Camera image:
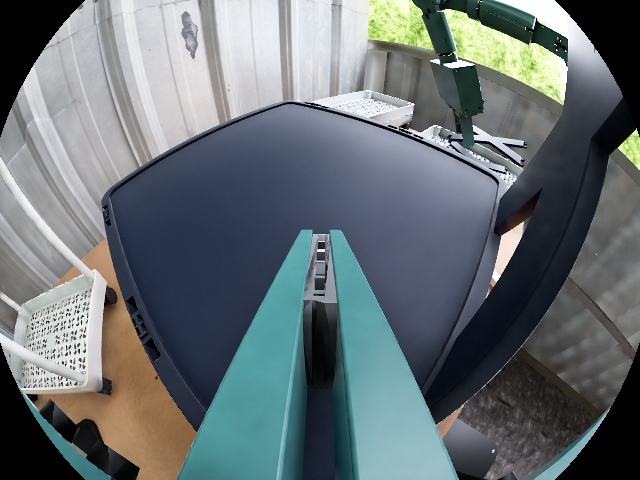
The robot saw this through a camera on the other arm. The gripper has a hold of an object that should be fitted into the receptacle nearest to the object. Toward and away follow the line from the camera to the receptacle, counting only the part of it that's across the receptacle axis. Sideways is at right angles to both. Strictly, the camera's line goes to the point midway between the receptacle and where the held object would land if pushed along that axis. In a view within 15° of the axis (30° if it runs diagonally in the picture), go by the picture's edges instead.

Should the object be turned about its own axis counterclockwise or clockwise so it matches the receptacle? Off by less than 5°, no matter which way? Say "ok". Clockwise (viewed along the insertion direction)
ok
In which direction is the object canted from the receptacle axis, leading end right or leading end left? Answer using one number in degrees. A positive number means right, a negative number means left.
10
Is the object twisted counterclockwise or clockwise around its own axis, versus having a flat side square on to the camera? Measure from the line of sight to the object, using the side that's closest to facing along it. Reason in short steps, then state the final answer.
Across its leading end, its midline runs from (455, 130) to (525, 155)
Square to the camera, that would run from (454, 132) to (525, 153)
So it's rolled about 7° clockwise
Final answer: Clockwise
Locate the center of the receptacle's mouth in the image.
(478, 156)
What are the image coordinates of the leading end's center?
(490, 141)
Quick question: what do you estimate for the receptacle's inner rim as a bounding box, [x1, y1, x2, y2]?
[412, 125, 529, 203]
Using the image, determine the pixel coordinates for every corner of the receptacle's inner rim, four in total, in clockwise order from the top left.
(412, 139), (435, 125), (528, 173), (529, 203)
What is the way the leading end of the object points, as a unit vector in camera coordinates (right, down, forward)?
[0.19, 0.68, 0.71]
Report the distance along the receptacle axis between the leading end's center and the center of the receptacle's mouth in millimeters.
Hard to tell from this far: roughly 0 to 52 mm. A closer look would settle it.
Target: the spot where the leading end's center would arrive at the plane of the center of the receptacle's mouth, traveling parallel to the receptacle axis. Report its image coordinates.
(483, 157)
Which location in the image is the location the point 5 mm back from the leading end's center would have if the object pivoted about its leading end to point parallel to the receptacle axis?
(490, 139)
